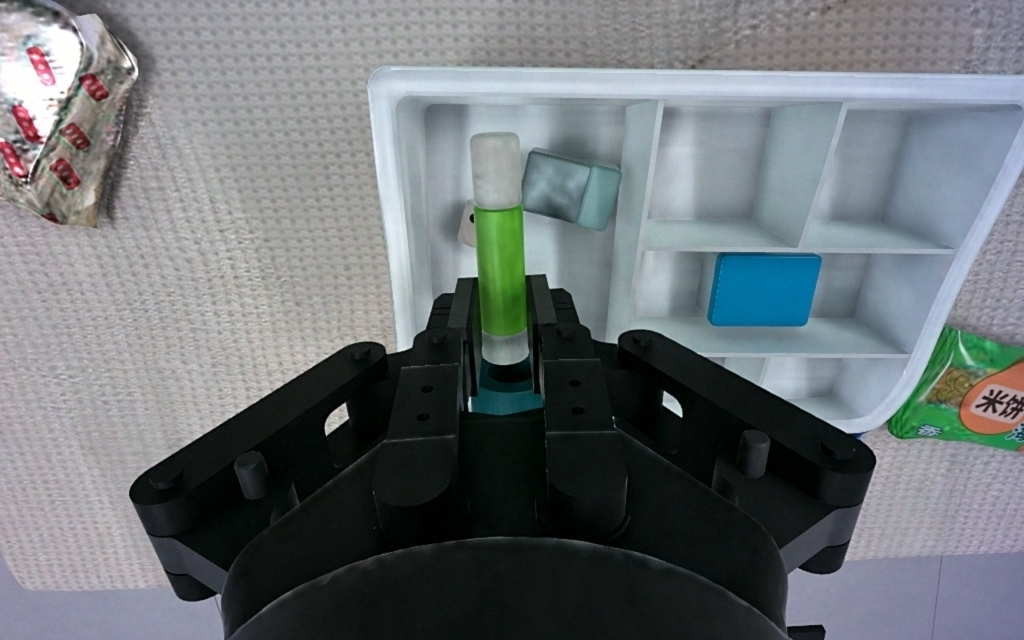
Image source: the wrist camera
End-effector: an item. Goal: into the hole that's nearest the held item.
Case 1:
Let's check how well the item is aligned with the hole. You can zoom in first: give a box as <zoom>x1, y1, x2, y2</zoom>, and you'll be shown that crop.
<zoom>400, 150, 660, 410</zoom>
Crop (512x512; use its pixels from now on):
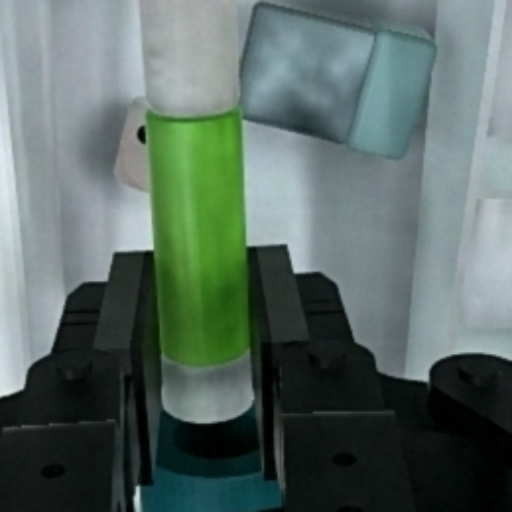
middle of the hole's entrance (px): (220, 434)
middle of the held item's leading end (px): (208, 402)
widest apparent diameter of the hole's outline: 97 px
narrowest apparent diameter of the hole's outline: 47 px
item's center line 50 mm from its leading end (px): (192, 107)
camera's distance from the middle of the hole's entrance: 19.3 cm
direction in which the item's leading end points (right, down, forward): [0.04, 0.91, 0.41]

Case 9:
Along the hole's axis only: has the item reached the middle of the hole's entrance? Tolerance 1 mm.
no
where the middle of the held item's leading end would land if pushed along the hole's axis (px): (210, 446)
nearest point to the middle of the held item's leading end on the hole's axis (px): (218, 391)

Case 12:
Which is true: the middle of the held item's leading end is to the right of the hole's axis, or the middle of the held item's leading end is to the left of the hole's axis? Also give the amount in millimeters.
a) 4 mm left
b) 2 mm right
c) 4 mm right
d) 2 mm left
d

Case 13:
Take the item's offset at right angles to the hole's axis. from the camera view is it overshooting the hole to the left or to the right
to the left

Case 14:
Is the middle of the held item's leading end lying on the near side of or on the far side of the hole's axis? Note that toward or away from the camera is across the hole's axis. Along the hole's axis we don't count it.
near side

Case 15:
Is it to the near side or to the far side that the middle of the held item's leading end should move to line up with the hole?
far side
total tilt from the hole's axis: 1°
